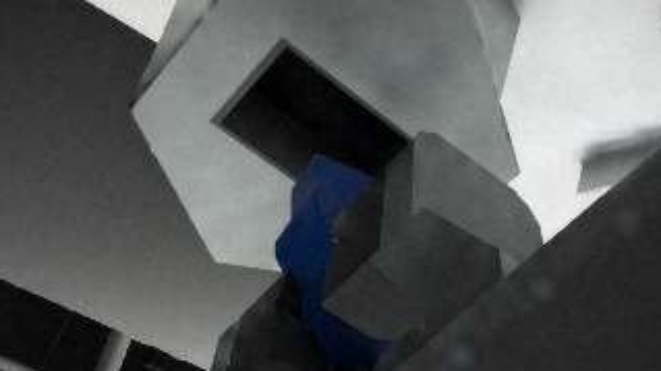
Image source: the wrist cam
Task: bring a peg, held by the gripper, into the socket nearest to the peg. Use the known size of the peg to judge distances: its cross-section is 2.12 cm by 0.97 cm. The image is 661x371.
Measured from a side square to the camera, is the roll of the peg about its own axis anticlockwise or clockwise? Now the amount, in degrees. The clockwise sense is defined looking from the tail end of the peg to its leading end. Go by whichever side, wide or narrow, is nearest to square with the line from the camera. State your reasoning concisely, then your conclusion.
Across its leading end, its midline runs from (303, 171) to (425, 223)
Square to the camera, that would run from (295, 205) to (436, 191)
So it's rolled about 35° clockwise
Answer: 35° clockwise

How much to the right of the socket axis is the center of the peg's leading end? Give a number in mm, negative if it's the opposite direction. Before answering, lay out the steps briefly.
Leading end at (366, 198), socket at (329, 143)
Gap along the axis ≈ 7.6 mm
Pushed straight in, it lands at (365, 167)
Its miss has a component of 36.9 px to the right
Scale that way ≈ 7.39 px/mm
Offset = 36.9 / 7.39 = 5.0 mm
Answer: 5.0

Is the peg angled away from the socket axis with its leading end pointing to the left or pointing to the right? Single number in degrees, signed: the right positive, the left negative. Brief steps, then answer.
Leading end at (366, 198)
20 mm back along its center line: (376, 311)
If it were straight, that would be at (367, 296)
The difference has a component of 10.5 px to the right
At about 8.93 px/mm, that's 10.5 / 8.93 = 1.2 mm
Its tail end leans asin(1.2 / 20) = 3° that way, so its leading end points to the left
Answer: -3

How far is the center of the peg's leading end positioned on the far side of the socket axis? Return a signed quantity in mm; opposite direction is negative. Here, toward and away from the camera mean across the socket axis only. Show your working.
Leading end at (366, 198), socket at (329, 143)
Gap along the axis ≈ 7.6 mm
Pushed straight in, it lands at (365, 167)
Its miss has a component of 23.8 px further from the camera
Scale that way ≈ 6.4 px/mm
Offset = 23.8 / 6.4 = 3.7 mm
Answer: 3.7

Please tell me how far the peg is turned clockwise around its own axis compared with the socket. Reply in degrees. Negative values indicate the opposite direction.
-10

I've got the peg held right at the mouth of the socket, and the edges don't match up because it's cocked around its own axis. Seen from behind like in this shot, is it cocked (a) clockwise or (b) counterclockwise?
b

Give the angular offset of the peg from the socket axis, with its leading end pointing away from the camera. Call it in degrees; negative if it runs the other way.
-7

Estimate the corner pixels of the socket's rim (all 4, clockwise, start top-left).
(286, 46), (436, 162), (367, 227), (219, 123)

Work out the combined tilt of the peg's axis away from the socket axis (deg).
7
